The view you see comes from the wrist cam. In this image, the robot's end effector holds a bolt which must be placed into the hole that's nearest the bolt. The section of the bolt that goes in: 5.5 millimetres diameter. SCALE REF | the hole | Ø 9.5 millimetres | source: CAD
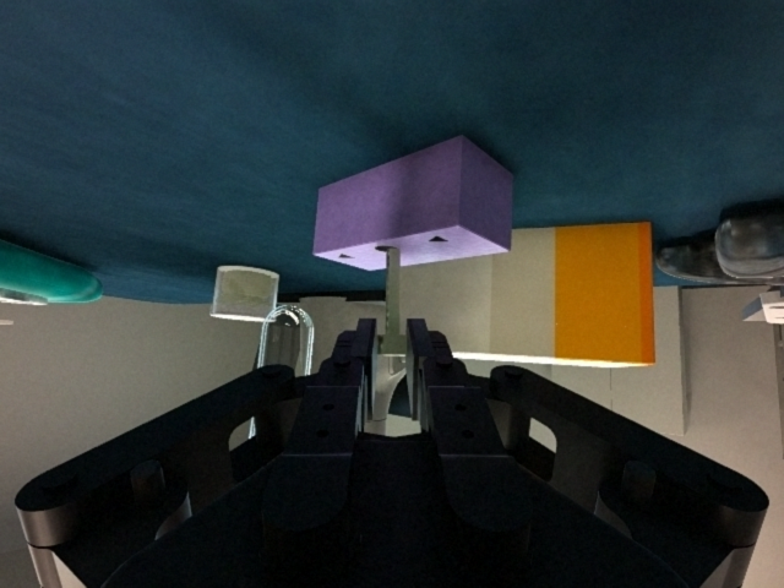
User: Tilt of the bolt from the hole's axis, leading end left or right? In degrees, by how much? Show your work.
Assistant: Leading end at (393, 249)
30 mm back along its center line: (392, 324)
If it were straight, that would be at (388, 324)
The difference has a component of 4.3 px right
At about 2.58 px/mm, that's 4.3 / 2.58 = 1.7 mm
Its tail end leans asin(1.7 / 30) = 3° that way, so its leading end points left
=> 3° left
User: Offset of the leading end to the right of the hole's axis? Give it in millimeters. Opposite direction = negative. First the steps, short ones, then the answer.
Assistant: Leading end at (393, 249), hole at (386, 249)
Gap along the axis ≈ 0.9 mm
Pushed straight in, it lands at (393, 247)
Its miss has a component of 6.8 px right
Scale that way ≈ 2.48 px/mm
Offset = 6.8 / 2.48 = 2.7 mm
=> 2.7
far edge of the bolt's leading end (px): (393, 251)
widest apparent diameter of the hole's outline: 23 px
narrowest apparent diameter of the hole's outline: 6 px
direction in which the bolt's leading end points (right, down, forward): [0.01, -0.98, 0.19]
